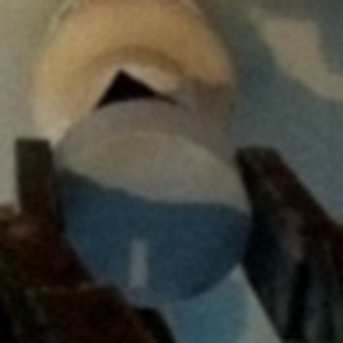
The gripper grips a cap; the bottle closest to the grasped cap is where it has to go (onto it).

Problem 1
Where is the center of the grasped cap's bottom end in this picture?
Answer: (140, 185)

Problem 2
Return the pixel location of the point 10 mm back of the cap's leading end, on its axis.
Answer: (143, 210)

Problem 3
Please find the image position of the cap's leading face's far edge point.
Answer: (146, 262)

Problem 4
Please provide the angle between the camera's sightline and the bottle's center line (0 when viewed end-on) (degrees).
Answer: 17.8

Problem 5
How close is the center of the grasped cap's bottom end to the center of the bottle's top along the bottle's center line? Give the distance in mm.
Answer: Can't tell exactly from this far: probably 25 to 47 mm. A closer look would help.

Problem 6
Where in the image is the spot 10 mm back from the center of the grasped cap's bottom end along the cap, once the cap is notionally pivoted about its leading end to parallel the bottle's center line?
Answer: (141, 203)

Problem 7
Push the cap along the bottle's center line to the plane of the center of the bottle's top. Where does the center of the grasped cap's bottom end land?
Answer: (135, 134)

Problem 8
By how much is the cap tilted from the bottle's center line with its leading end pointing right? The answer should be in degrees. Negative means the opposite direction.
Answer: -1.0

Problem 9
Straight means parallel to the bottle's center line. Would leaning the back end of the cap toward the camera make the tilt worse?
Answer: No

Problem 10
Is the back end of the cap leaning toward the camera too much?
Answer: No

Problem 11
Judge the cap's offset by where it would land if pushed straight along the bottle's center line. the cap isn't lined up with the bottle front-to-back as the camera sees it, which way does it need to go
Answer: forward, toward the camera

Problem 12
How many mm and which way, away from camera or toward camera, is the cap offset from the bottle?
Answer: 2 mm away from the camera.

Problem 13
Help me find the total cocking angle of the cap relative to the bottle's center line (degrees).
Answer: 8.4
